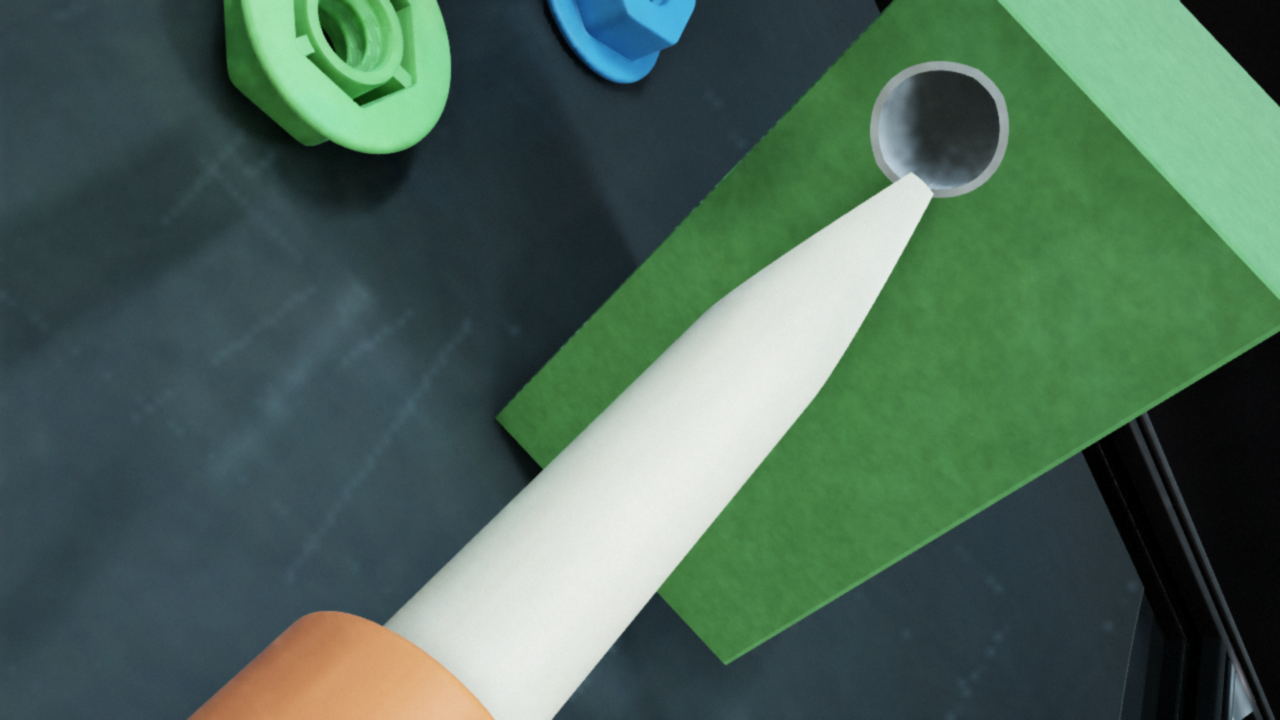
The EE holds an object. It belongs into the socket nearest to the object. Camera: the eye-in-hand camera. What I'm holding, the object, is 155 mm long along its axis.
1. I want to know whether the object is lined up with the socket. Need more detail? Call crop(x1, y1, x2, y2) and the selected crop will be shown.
crop(600, 0, 1150, 550)
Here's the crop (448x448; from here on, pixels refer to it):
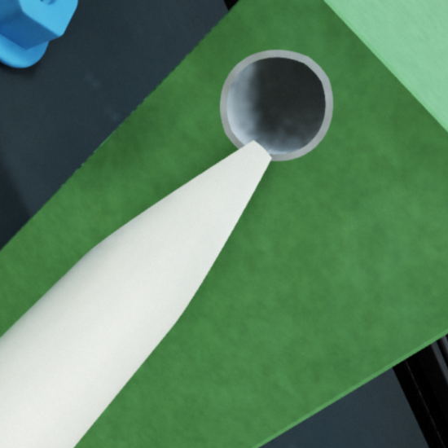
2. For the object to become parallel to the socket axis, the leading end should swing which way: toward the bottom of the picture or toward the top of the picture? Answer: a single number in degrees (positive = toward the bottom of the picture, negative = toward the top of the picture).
5
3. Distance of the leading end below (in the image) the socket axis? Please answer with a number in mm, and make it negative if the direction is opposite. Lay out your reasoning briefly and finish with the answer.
Leading end at [232, 177], socket at [274, 106]
Gap along the axis ≈ 13.3 mm
Pushed straight in, it lands at [264, 143]
Its miss has a component of 38.3 px toward the bottom of the picture
Scale that way ≈ 6.98 px/mm
Offset = 38.3 / 6.98 = 5.5 mm
Final answer: 5.5
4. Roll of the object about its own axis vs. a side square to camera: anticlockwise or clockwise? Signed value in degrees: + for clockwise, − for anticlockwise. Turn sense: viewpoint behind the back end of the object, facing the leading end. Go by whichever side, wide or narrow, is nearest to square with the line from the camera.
3
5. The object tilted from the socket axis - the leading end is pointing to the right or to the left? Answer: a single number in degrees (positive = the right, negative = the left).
3
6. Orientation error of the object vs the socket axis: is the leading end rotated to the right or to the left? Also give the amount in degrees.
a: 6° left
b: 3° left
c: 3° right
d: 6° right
c
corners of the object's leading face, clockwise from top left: [192, 196], [255, 136], [275, 156], [211, 215]
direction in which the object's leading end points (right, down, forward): [0.53, -0.50, 0.68]
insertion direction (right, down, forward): [0.48, -0.44, 0.76]
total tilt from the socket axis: 6°
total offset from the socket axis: 5.5 mm
